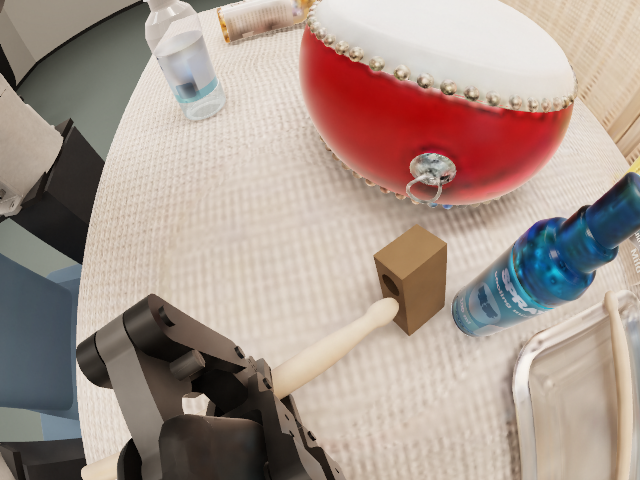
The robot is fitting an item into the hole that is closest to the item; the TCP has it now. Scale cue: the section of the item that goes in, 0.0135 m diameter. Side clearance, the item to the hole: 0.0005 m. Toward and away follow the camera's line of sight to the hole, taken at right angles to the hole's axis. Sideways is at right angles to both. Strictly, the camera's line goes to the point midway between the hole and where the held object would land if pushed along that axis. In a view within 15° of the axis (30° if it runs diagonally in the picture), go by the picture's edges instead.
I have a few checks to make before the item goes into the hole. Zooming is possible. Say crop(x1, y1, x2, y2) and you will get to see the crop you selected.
crop(320, 250, 460, 390)
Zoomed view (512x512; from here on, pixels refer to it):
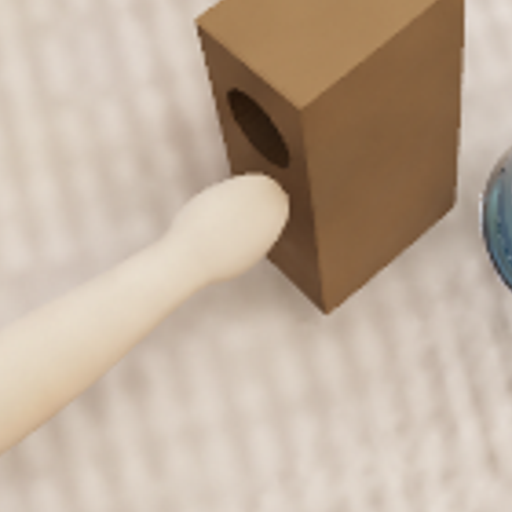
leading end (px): (279, 189)
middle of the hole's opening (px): (258, 129)
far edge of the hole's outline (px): (247, 139)
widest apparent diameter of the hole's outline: 96 px
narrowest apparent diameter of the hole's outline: 31 px
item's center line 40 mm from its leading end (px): (60, 350)
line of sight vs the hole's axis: 72 deg
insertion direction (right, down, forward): [0.82, -0.53, 0.21]
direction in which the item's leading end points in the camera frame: [0.82, -0.53, 0.22]
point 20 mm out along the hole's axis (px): (152, 207)
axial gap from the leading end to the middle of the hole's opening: 2.5 mm
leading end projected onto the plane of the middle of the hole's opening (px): (292, 179)
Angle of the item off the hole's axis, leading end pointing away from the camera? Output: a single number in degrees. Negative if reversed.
1
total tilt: 1 deg
